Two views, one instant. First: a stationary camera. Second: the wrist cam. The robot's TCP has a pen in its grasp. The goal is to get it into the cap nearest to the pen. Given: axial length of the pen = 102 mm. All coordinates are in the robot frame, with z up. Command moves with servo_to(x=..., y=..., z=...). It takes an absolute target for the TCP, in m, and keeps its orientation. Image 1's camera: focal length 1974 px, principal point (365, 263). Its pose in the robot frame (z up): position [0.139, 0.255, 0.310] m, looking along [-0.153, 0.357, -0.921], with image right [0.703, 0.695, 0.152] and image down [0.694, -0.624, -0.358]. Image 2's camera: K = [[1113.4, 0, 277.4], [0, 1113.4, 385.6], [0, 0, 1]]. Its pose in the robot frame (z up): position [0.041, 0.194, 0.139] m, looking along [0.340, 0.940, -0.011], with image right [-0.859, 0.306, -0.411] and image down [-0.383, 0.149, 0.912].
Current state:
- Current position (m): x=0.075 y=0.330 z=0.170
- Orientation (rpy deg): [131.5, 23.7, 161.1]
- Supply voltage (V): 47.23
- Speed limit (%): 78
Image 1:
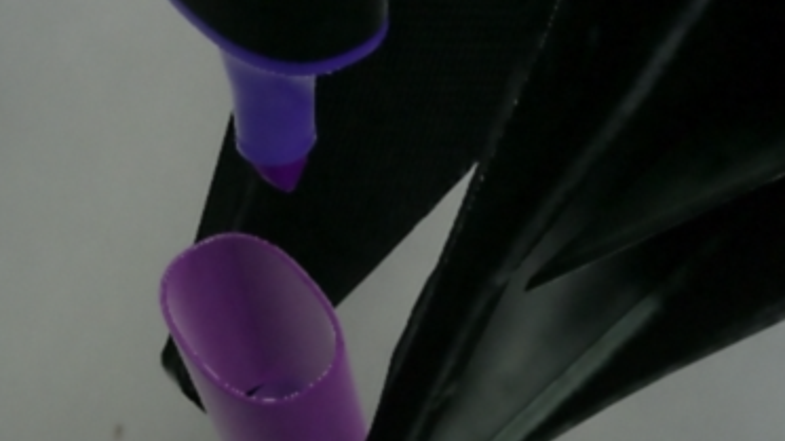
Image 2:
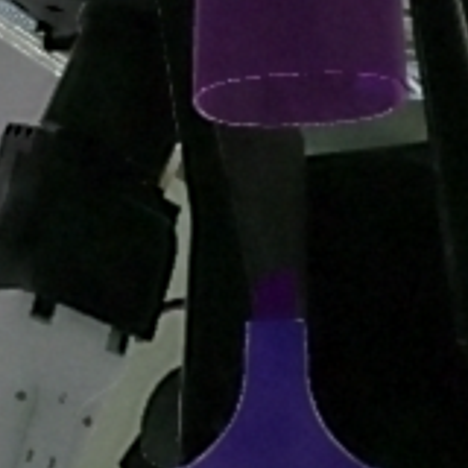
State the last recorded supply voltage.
47.23 V
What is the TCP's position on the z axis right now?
0.170 m
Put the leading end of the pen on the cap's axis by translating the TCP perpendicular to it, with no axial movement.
servo_to(x=0.070, y=0.324, z=0.168)
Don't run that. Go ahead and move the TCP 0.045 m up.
servo_to(x=0.075, y=0.330, z=0.215)
